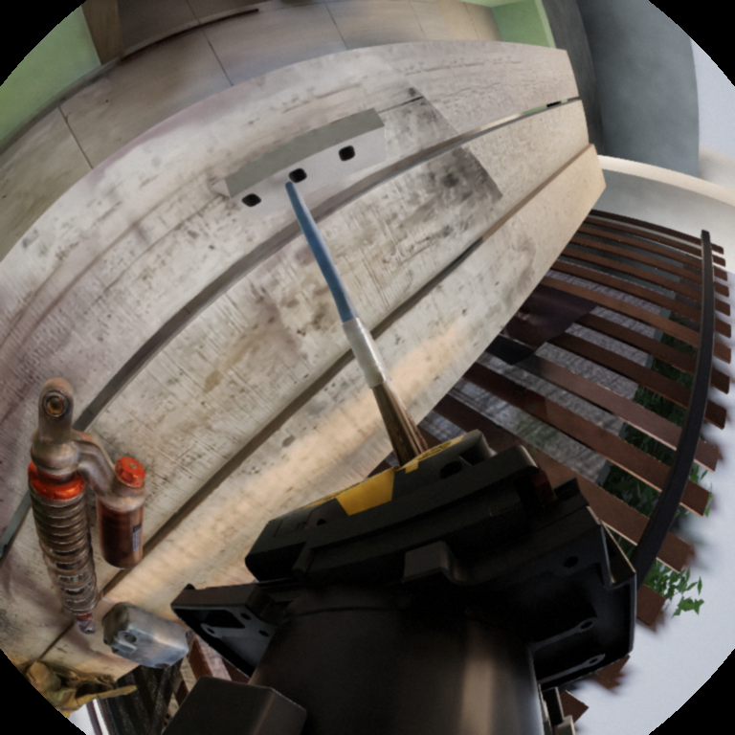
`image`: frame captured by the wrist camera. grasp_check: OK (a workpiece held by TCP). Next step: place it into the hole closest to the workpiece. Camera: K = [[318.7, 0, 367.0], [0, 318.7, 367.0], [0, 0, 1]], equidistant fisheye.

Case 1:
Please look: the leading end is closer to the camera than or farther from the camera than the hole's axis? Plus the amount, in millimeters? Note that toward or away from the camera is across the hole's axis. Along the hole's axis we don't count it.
closer, 2 mm
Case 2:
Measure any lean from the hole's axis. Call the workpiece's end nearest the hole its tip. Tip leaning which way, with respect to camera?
Away from the camera.
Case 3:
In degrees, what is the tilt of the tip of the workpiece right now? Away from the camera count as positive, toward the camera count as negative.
+12°
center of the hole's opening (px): (298, 175)
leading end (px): (288, 182)
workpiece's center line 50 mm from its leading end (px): (316, 241)
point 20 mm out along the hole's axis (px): (309, 200)
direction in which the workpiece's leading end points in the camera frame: [-0.41, -0.90, 0.11]
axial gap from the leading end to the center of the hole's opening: 3 mm
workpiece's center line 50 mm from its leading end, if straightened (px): (317, 249)
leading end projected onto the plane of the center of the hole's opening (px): (286, 179)
